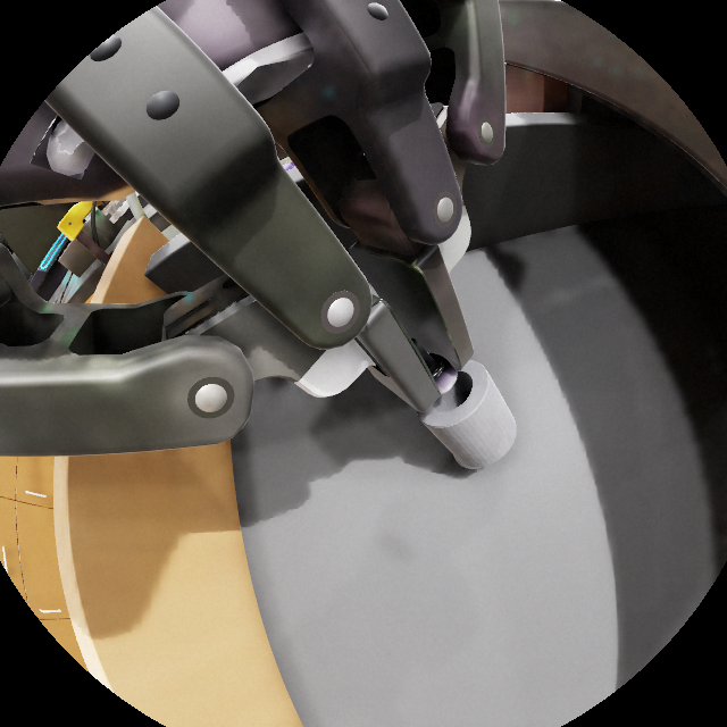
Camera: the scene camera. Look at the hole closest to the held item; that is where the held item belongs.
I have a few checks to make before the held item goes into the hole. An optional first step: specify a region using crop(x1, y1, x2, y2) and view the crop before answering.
crop(380, 340, 500, 460)
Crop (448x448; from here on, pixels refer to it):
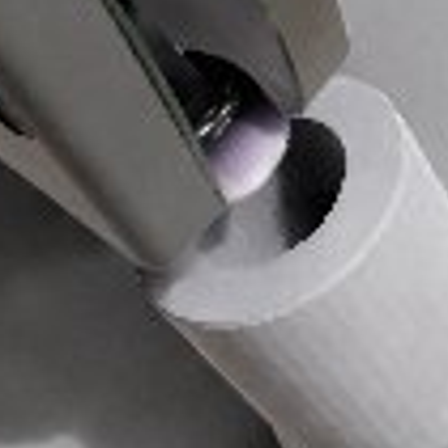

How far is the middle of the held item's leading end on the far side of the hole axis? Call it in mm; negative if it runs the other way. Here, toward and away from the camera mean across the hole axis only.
+2

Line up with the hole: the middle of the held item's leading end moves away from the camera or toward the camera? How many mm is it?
toward, 2 mm

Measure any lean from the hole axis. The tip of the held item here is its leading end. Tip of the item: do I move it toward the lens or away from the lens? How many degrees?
Away from the lens, 4.0°

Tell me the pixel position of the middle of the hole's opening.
(261, 190)

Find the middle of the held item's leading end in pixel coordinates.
(233, 160)

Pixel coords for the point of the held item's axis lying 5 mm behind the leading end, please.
(195, 120)

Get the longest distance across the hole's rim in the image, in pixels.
188 px

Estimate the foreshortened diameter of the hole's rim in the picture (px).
123 px

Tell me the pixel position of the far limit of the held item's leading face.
(207, 127)

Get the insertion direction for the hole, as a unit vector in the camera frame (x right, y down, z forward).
[0.63, 0.65, 0.43]

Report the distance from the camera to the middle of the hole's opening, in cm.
8.2 cm

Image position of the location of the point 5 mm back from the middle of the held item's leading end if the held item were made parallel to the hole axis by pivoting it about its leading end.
(200, 119)

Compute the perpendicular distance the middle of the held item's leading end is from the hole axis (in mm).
2 mm
